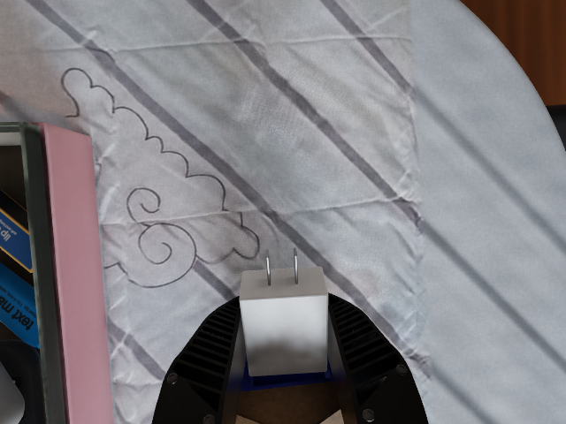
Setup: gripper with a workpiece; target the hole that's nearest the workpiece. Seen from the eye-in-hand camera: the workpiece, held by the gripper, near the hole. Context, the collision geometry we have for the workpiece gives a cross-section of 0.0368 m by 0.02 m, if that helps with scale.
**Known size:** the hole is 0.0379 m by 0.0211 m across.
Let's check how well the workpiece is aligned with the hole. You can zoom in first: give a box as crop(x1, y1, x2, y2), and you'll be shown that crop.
crop(160, 150, 400, 390)
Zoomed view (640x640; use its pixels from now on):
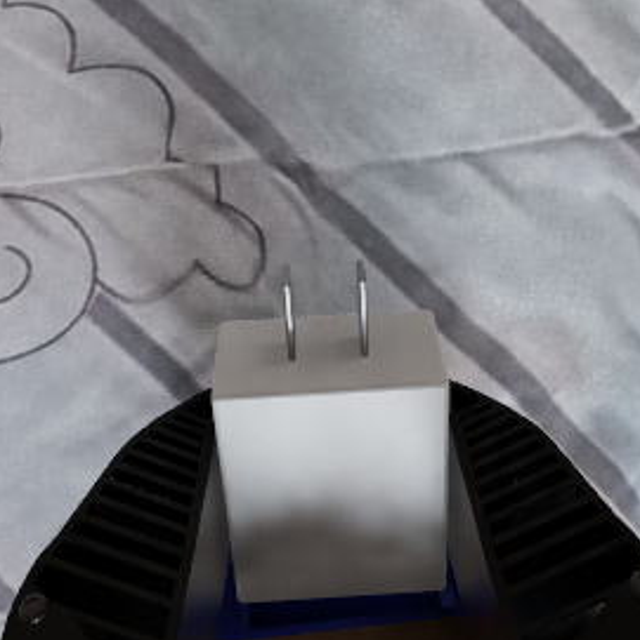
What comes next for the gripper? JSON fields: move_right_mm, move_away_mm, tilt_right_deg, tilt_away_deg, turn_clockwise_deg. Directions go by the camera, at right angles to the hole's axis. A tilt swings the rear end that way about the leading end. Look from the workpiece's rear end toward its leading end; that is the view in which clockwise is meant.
{"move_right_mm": 0.5, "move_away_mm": -0.1, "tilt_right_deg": 0, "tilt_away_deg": 9, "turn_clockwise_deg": -3}
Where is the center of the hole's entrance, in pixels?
(344, 574)
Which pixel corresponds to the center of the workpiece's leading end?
(340, 553)
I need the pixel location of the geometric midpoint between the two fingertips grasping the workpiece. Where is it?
(333, 427)
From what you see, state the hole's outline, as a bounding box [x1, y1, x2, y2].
[242, 526, 456, 630]
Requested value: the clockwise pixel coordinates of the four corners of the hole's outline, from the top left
(242, 546), (433, 526), (456, 605), (242, 630)
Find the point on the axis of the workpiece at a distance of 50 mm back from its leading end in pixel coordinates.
(327, 334)
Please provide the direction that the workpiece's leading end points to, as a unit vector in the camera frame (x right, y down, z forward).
[0.05, 0.90, 0.44]
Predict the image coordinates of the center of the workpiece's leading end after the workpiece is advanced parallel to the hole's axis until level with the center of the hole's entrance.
(341, 574)
